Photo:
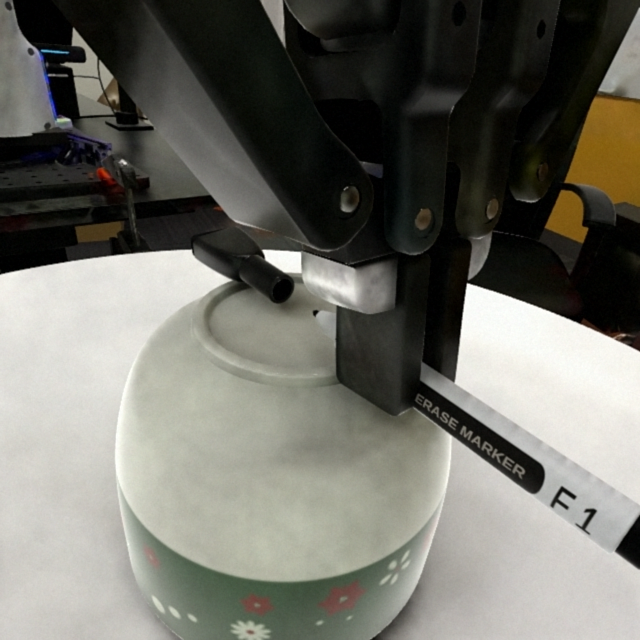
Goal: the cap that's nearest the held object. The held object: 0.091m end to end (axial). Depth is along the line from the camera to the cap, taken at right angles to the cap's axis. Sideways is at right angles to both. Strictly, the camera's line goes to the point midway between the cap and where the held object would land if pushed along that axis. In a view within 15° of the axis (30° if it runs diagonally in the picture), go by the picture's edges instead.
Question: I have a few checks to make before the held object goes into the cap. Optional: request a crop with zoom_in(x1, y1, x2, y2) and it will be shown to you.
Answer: zoom_in(240, 250, 340, 350)
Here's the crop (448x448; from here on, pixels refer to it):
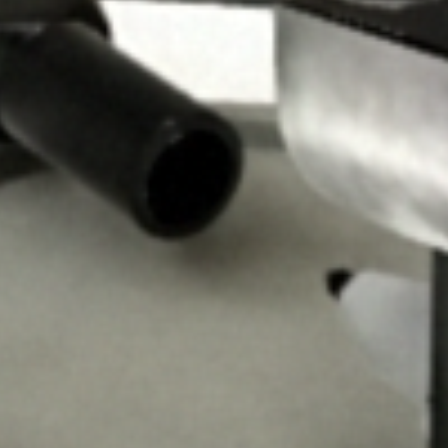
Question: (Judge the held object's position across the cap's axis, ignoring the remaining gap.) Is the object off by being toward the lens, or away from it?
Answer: Toward the lens, 2.5 mm.
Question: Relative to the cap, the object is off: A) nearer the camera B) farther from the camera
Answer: A
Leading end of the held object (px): (324, 271)
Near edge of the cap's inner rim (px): (158, 156)
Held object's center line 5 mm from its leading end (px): (372, 305)
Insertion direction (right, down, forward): [-0.63, -0.44, 0.64]
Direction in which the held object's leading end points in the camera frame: [-0.62, -0.44, 0.65]
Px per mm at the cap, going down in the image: 14.0
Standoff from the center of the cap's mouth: 17.7 mm
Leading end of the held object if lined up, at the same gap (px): (344, 286)
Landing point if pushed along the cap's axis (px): (168, 163)
